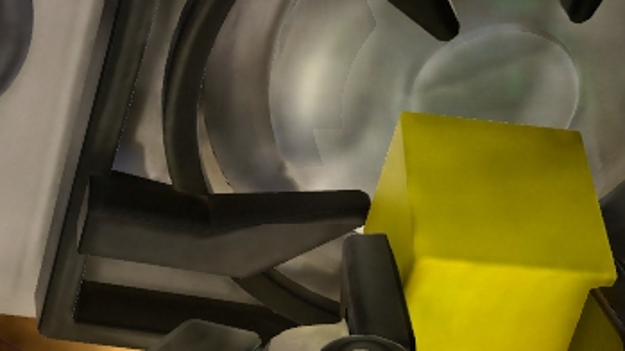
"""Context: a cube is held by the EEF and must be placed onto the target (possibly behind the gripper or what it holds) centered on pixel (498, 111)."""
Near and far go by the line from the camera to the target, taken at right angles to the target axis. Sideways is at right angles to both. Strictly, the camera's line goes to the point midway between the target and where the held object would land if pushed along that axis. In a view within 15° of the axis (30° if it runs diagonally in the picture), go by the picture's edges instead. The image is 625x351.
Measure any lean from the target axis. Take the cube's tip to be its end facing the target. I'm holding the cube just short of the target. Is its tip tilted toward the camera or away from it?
Toward the camera.
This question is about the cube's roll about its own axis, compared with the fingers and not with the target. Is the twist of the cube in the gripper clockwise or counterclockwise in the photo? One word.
clockwise
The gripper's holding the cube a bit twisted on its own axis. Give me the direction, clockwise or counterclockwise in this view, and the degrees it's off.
Clockwise, 7°
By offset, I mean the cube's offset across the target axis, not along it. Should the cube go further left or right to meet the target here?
right
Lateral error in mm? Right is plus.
-9.6 mm
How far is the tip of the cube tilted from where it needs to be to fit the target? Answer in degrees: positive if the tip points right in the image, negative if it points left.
+10°
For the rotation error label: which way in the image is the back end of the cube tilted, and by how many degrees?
Left, 10°
